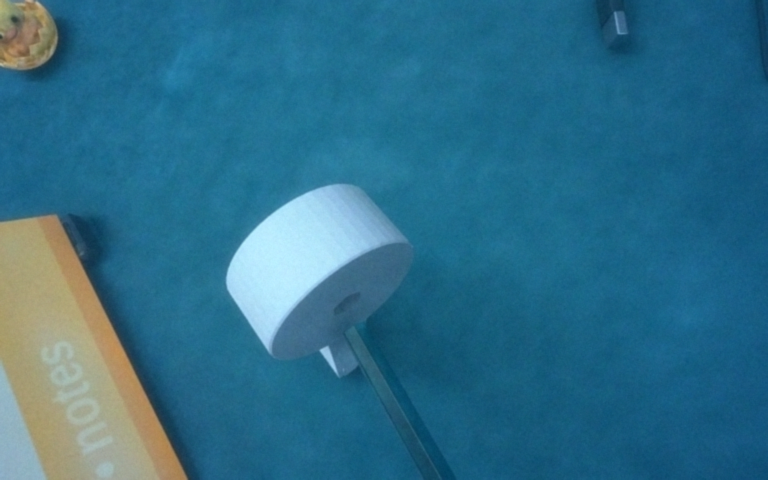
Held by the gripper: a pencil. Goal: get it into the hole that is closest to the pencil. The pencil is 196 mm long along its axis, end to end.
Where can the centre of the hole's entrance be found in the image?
(347, 303)

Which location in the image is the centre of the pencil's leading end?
(353, 329)

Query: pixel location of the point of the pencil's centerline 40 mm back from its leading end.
(423, 450)

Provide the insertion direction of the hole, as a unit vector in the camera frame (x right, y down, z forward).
[-0.61, -0.70, 0.37]

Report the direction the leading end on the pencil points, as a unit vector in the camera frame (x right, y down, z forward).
[-0.50, -0.75, 0.44]

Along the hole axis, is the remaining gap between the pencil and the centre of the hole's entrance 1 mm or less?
No

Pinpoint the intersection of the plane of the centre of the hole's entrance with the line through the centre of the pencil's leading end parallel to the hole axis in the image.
(343, 316)

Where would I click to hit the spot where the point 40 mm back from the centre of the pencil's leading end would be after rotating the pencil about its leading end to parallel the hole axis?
(438, 439)

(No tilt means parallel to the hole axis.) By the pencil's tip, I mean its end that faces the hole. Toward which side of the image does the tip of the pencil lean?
Right

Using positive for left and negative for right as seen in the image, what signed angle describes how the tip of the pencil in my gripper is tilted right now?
-7°

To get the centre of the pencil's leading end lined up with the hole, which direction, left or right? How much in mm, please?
Right, 3 mm

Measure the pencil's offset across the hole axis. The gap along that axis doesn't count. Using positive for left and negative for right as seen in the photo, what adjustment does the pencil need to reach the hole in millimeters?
-3 mm

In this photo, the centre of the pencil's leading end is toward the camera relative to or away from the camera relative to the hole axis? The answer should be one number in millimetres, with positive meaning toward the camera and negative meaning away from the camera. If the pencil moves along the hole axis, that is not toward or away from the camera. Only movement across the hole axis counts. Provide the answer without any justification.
-8

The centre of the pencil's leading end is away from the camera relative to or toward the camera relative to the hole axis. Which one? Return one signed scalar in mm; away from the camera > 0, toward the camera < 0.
8
